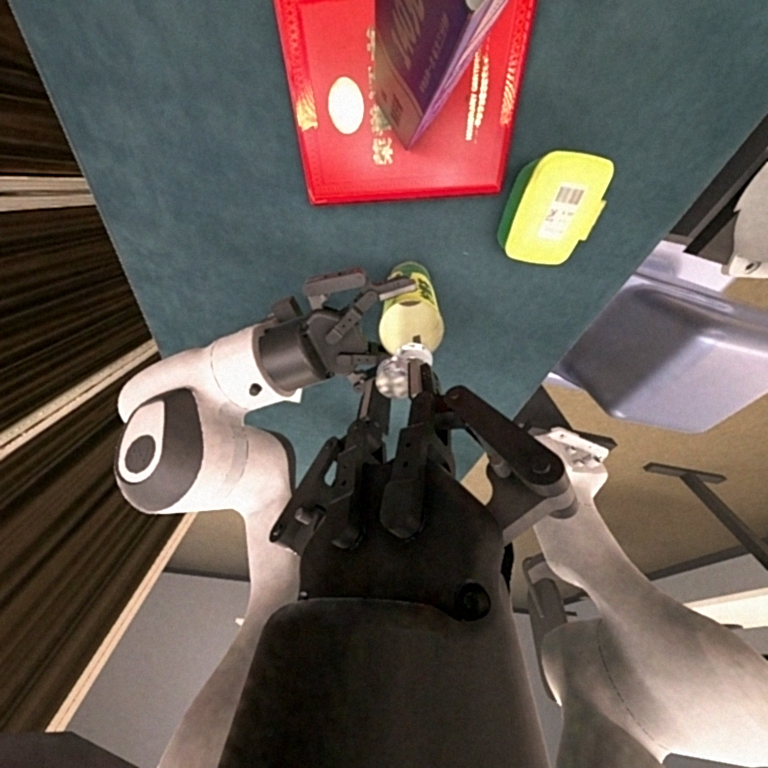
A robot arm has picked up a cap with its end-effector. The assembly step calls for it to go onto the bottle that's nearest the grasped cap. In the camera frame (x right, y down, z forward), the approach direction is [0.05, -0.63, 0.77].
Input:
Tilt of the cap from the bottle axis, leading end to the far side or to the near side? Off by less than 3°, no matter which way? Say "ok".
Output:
ok

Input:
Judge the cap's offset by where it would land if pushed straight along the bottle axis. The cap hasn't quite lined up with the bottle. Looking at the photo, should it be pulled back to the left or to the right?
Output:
It should be pulled back to the right.

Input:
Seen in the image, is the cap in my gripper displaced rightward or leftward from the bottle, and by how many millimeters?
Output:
Leftward, 11.8 mm

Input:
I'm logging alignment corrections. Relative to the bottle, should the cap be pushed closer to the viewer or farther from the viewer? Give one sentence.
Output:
It should be pushed farther from the viewer.
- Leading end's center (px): x=396, y=373
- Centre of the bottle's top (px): x=412, y=369
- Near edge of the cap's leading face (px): x=395, y=356
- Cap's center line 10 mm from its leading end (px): x=395, y=382
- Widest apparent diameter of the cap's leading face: 39 px
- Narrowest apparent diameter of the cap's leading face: 32 px
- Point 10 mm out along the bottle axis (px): x=413, y=377
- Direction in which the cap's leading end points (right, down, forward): [0.09, -0.62, 0.78]
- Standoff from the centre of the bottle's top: 14.0 mm
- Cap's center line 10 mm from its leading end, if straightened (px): x=396, y=382
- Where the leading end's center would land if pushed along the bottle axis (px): x=396, y=362
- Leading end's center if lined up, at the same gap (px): x=413, y=380
